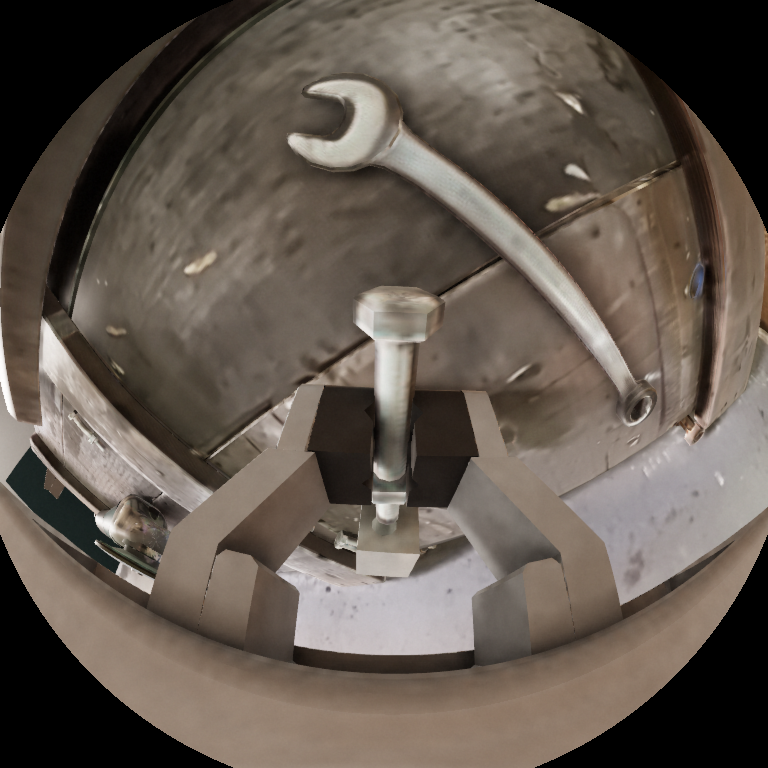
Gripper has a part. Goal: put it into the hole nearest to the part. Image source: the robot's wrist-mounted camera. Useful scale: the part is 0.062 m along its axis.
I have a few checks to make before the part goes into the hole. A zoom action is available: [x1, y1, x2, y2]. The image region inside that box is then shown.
[330, 420, 460, 550]
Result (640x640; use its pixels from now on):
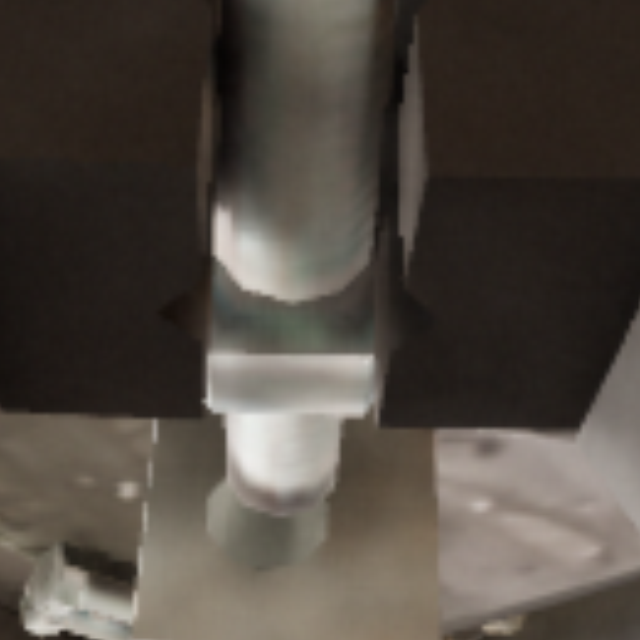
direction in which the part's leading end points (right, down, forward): [-0.02, 0.83, 0.56]
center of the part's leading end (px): [280, 477]
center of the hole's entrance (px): [267, 516]
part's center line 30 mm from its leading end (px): [298, 129]
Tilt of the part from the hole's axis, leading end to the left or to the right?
right
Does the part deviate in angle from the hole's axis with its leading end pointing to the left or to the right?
right
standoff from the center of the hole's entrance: 3.6 mm
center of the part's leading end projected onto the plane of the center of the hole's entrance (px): [275, 504]
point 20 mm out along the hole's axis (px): [300, 334]
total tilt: 4°
